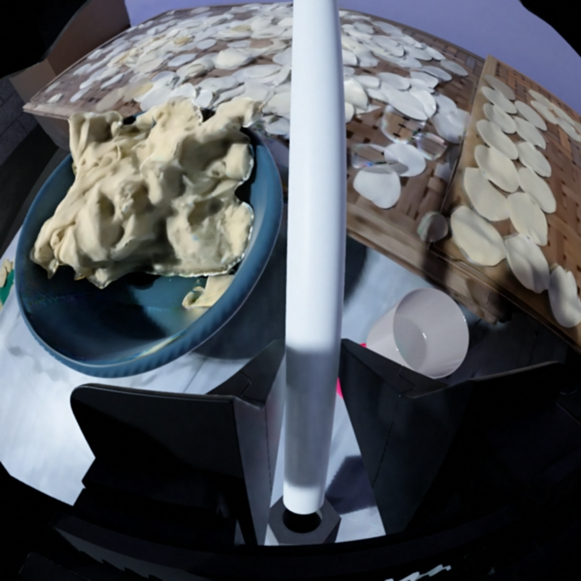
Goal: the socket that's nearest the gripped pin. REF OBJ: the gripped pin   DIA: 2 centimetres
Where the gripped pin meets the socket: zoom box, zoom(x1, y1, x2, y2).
zoom(200, 341, 440, 581)
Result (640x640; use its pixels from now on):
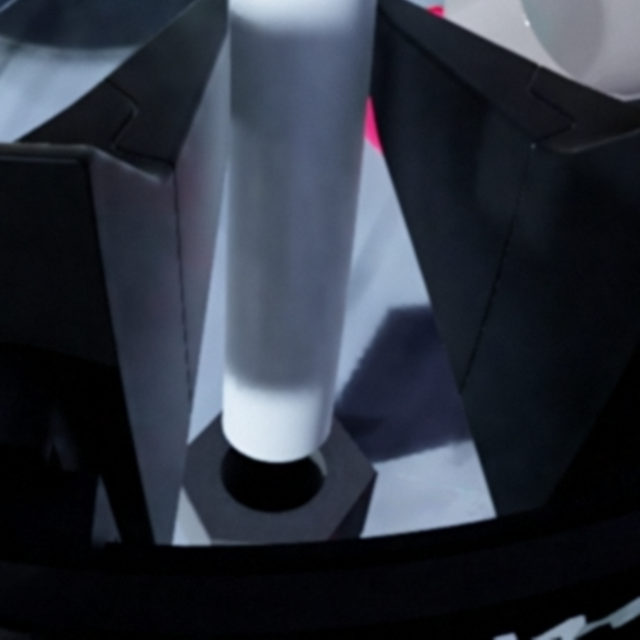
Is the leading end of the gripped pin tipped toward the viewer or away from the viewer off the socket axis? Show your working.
Leading end at (276, 423)
50 mm back along its center line: (291, 221)
If it were straight, that would be at (283, 241)
The difference has a component of 21.0 px away from the viewer
At about 4.25 px/mm, that's 21.0 / 4.25 = 4.9 mm
Its back end leans asin(4.9 / 50) = 6° that way, so its leading end points toward the viewer
Final answer: Toward
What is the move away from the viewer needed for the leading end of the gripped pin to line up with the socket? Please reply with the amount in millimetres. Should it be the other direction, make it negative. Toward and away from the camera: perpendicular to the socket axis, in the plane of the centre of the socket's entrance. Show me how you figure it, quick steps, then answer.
Leading end at (276, 423), socket at (273, 470)
Gap along the axis ≈ 29.4 mm
Pushed straight in, it lands at (273, 492)
Its miss has a component of 21.8 px toward the viewer
Scale that way ≈ 3.63 px/mm
Offset = 21.8 / 3.63 = 6.0 mm
Final answer: 6.0
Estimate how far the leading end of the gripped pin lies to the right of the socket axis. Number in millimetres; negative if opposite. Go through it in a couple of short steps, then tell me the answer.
Leading end at (276, 423), socket at (273, 470)
Gap along the axis ≈ 29.4 mm
Pushed straight in, it lands at (273, 492)
Its miss has a component of 1.5 px to the right
Scale that way ≈ 4.66 px/mm
Offset = 1.5 / 4.66 = 0.3 mm
Final answer: 0.3
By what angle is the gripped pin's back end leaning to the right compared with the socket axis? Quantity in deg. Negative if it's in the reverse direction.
1
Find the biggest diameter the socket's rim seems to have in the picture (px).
106 px
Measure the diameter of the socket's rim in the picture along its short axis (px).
82 px
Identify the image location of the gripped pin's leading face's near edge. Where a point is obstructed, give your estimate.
(275, 462)
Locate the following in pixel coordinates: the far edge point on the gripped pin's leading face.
(278, 387)
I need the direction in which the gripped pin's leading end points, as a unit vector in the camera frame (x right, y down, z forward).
[-0.02, 0.99, 0.15]
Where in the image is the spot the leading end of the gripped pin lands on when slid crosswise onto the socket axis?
(276, 399)
